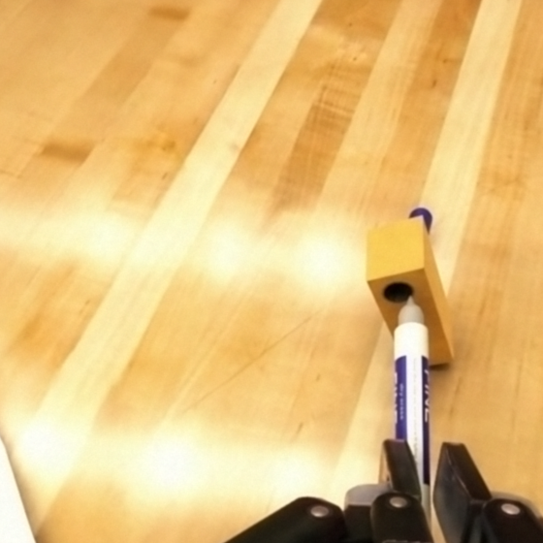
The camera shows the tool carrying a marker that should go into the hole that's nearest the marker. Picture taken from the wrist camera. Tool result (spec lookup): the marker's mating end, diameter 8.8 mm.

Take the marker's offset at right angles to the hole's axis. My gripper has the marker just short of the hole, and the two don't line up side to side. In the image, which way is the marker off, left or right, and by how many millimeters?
Right, 4.5 mm
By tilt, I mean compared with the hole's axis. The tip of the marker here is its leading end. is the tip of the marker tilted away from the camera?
no
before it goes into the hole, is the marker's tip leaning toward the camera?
yes
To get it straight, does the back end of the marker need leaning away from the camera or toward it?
Toward the camera
